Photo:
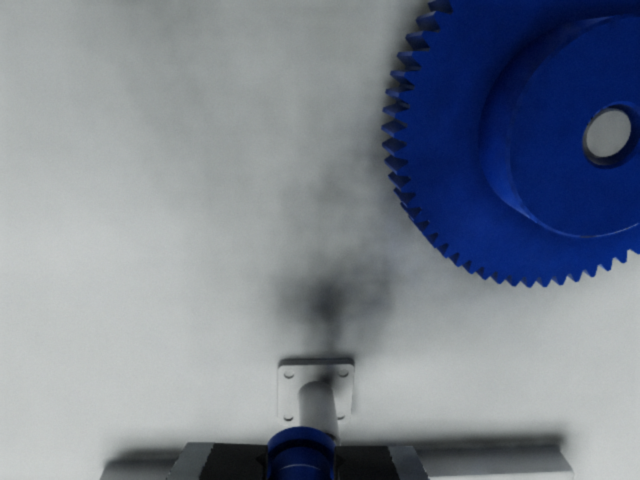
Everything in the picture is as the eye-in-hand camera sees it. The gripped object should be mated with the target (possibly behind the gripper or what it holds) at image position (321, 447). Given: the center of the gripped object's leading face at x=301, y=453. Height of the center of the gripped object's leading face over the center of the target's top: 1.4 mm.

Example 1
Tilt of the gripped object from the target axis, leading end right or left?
Right

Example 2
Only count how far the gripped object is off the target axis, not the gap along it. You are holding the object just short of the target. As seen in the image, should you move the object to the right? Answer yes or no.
Yes

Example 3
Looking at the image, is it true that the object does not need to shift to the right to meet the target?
No

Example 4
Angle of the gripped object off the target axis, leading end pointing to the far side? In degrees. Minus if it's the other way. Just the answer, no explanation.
1.6

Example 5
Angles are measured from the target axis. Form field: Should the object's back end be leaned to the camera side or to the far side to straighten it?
The back end should be leaned 1.6° to the far side.
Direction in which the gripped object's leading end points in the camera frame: [-0.01, -0.35, 0.94]
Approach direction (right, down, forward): [-0.08, -0.37, 0.93]
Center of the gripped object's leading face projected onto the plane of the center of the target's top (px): x=300, y=448
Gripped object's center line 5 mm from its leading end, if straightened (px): x=302, y=475
